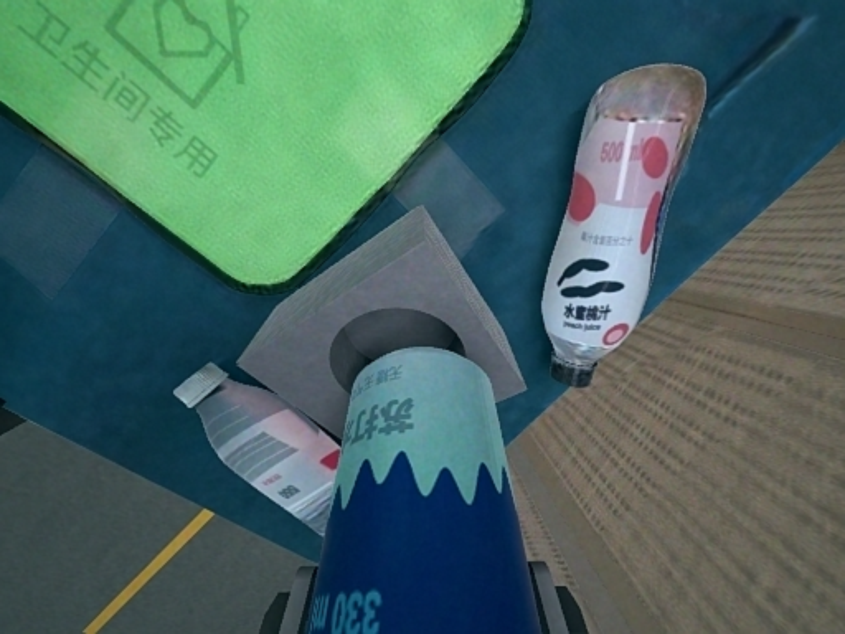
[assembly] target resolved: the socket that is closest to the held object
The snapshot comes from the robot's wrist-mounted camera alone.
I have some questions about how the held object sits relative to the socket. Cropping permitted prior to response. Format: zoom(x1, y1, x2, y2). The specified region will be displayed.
zoom(190, 134, 690, 634)
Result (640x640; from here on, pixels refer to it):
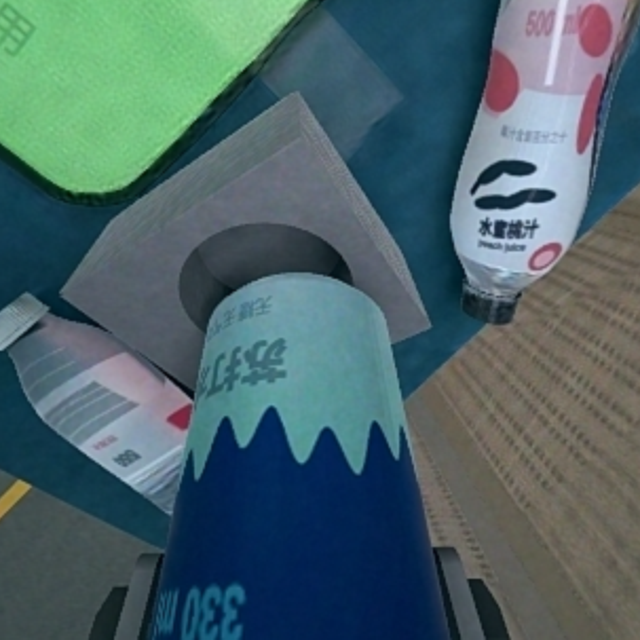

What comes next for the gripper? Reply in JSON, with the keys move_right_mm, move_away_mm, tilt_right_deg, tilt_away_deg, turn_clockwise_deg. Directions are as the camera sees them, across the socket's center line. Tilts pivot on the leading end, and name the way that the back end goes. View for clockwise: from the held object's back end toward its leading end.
{"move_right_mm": -12.0, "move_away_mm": -5.0, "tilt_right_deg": 1, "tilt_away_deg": -9, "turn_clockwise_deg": 0}

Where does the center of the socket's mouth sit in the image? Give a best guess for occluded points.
(267, 296)

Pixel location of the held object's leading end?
(297, 316)

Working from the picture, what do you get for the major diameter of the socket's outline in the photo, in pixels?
176

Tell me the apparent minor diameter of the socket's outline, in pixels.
129

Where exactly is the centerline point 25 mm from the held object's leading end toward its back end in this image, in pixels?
(297, 377)

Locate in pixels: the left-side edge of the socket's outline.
(179, 295)

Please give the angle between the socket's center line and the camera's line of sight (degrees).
43

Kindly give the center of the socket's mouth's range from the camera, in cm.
15.4 cm

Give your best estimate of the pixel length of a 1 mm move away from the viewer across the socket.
1.9

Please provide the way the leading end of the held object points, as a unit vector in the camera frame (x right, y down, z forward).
[-0.01, -0.68, 0.73]

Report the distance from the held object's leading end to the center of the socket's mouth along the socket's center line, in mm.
6

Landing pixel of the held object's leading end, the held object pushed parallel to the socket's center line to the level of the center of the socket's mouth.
(297, 305)

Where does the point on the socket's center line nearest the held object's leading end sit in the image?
(266, 307)
